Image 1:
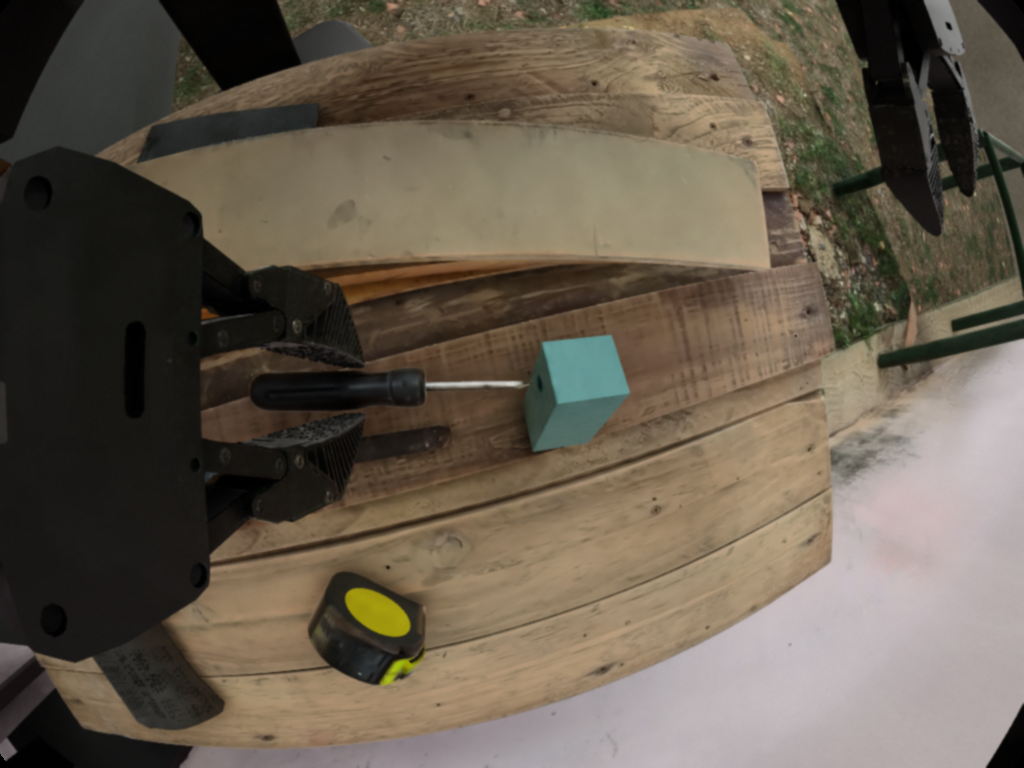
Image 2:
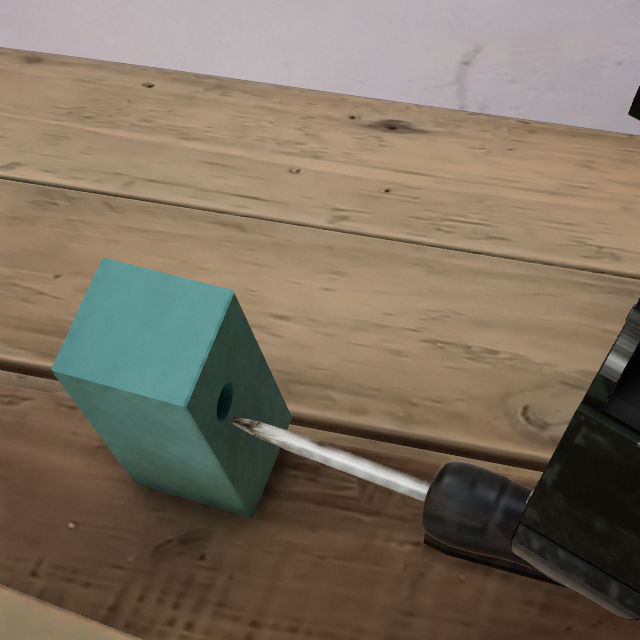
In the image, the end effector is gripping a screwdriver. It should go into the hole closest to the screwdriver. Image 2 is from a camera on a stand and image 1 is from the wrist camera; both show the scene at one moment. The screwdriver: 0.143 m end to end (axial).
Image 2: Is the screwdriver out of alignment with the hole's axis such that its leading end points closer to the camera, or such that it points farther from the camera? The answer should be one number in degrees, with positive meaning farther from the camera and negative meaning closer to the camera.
+4

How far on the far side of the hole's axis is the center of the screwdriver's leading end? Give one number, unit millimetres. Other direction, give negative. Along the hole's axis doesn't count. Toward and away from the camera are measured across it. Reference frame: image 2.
+3.4

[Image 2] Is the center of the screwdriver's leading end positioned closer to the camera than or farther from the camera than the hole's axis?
Farther

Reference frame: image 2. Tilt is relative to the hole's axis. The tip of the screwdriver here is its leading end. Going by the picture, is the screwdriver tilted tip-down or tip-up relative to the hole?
tip-up

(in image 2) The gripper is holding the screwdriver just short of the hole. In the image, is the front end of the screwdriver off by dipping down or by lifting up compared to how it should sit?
up
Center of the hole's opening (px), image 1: x=539, y=384
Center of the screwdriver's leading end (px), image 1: x=533, y=384
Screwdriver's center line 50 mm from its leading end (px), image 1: x=430, y=386
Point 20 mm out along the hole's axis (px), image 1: x=498, y=389
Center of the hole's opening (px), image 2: x=224, y=402
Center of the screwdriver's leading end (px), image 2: x=233, y=420
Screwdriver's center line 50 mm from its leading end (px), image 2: x=424, y=491
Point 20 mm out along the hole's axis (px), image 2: x=303, y=423
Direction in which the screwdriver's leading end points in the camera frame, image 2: [-0.88, -0.30, 0.37]
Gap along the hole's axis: 2.0 mm
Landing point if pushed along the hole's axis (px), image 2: x=225, y=418
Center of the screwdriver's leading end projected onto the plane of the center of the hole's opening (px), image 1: x=537, y=383
